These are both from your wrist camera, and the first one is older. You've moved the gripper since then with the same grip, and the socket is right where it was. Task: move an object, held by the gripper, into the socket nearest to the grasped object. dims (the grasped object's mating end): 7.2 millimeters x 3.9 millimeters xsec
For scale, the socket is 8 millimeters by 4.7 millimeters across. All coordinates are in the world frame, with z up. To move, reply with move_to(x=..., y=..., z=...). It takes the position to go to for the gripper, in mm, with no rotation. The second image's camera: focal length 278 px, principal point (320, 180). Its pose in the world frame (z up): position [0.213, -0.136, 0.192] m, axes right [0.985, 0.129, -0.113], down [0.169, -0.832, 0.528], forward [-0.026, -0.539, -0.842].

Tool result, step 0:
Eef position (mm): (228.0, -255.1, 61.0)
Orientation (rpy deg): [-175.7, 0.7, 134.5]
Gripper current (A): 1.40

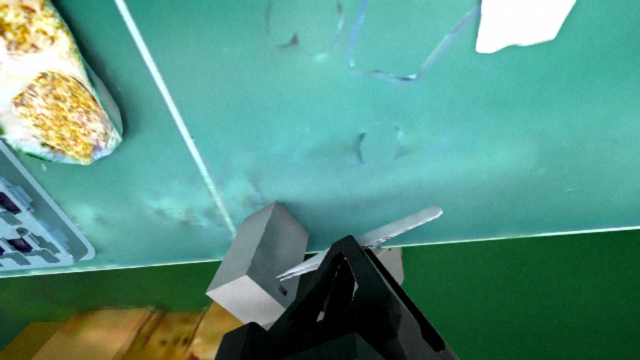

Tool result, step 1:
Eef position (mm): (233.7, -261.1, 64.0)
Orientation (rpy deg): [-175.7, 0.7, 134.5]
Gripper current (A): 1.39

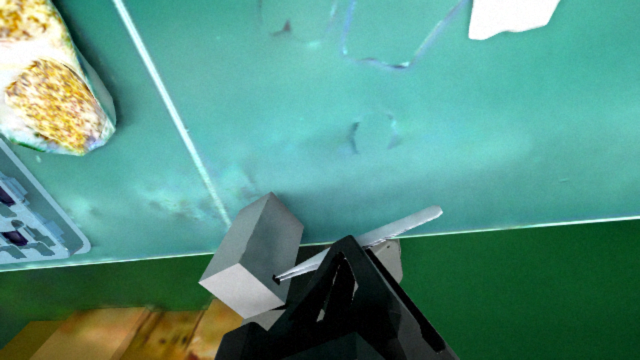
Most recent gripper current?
1.39 A
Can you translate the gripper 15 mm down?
move_to(x=233.7, y=-261.1, z=49.0)
